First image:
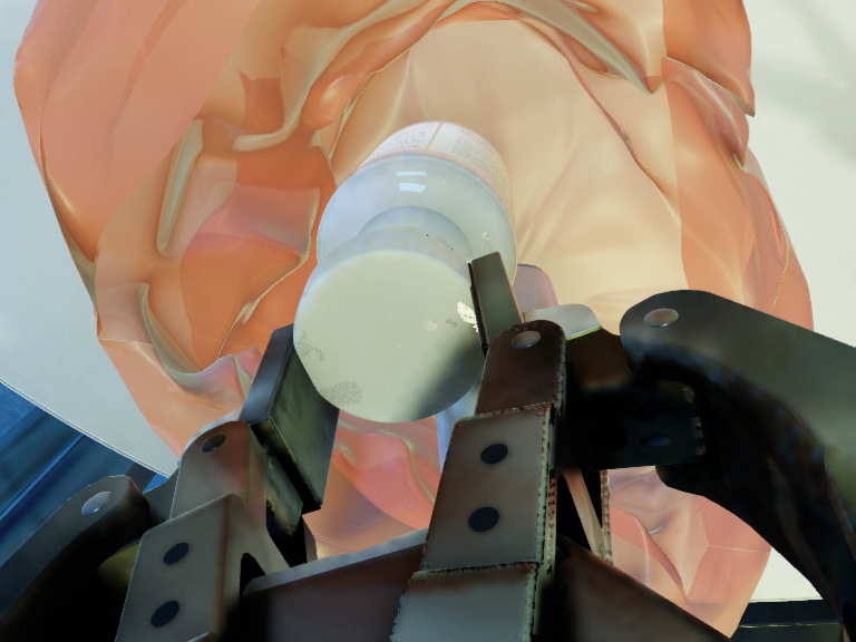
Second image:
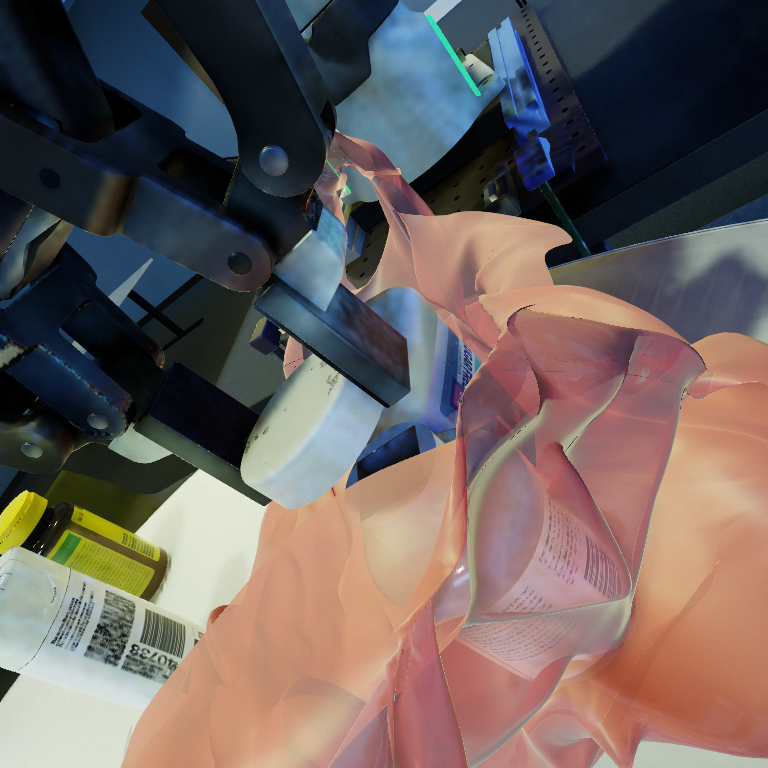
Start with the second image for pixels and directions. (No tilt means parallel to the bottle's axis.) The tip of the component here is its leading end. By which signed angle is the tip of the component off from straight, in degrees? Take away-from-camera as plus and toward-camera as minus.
-6.9°
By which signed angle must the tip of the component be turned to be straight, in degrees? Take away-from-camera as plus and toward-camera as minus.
+6.9°
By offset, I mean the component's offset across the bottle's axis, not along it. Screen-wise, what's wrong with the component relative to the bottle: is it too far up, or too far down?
It's too far down on the screen.
